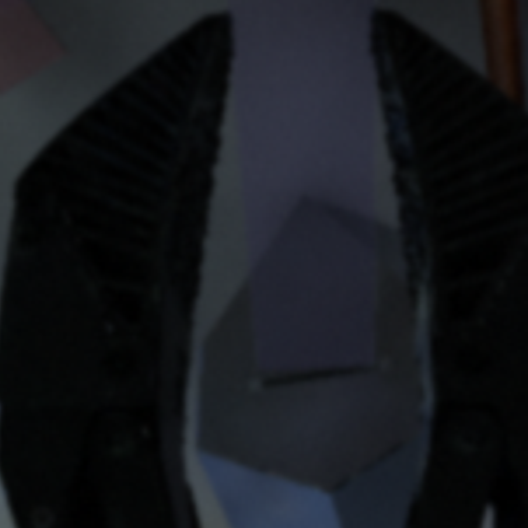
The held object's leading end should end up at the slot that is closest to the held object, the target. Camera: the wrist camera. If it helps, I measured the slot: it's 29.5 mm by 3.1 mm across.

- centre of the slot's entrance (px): [319, 374]
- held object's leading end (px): [316, 369]
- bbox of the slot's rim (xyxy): [260, 360, 379, 388]
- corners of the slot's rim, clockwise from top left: [260, 379], [378, 360], [379, 369], [260, 388]
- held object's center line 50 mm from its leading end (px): [308, 193]
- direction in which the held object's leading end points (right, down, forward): [0.01, 0.86, 0.50]
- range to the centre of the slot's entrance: 21.6 cm
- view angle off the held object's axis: 47°
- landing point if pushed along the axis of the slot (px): [318, 376]

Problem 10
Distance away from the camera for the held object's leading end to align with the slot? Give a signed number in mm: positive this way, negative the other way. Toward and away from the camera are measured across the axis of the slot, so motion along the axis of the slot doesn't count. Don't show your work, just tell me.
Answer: +0.4

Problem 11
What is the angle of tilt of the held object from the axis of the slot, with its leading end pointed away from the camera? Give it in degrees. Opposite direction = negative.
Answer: -2

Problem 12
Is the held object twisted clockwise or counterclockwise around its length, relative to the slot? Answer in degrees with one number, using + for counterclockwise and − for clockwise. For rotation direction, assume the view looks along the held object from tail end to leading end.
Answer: -1
